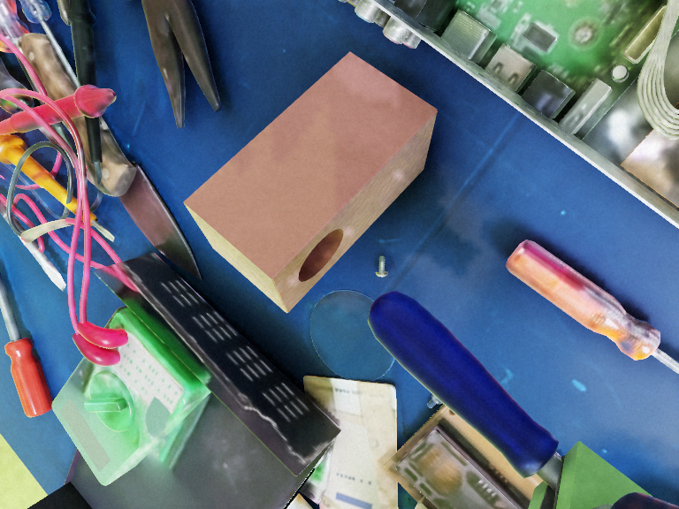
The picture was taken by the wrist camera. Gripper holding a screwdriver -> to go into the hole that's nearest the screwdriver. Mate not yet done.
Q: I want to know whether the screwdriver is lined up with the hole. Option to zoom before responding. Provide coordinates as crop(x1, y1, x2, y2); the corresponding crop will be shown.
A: crop(260, 120, 620, 480)
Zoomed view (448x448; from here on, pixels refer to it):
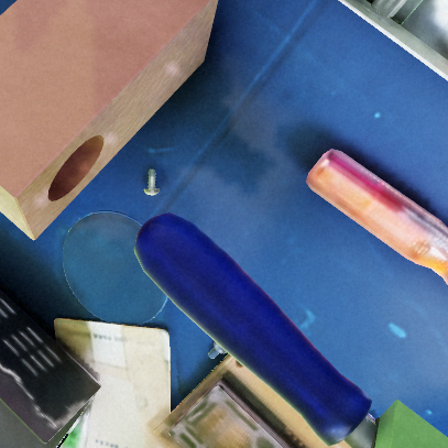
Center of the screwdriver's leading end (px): (146, 226)
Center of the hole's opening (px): (76, 168)
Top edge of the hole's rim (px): (103, 136)
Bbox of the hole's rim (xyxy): [47, 135, 104, 201]
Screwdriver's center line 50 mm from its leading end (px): (287, 362)
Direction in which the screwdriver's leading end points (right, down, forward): [-0.66, -0.64, 0.39]
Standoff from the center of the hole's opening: 26 mm
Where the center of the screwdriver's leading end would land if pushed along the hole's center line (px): (76, 168)

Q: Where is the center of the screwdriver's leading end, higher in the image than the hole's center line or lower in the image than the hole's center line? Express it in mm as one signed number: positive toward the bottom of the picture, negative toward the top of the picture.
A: 0

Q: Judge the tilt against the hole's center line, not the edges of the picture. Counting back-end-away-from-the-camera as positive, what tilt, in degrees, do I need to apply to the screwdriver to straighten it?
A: 7 degrees

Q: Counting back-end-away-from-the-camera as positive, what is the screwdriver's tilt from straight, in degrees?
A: -7 degrees

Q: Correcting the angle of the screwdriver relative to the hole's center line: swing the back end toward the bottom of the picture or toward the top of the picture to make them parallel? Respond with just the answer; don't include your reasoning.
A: Up

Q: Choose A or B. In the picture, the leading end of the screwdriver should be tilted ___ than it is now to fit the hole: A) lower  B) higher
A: A
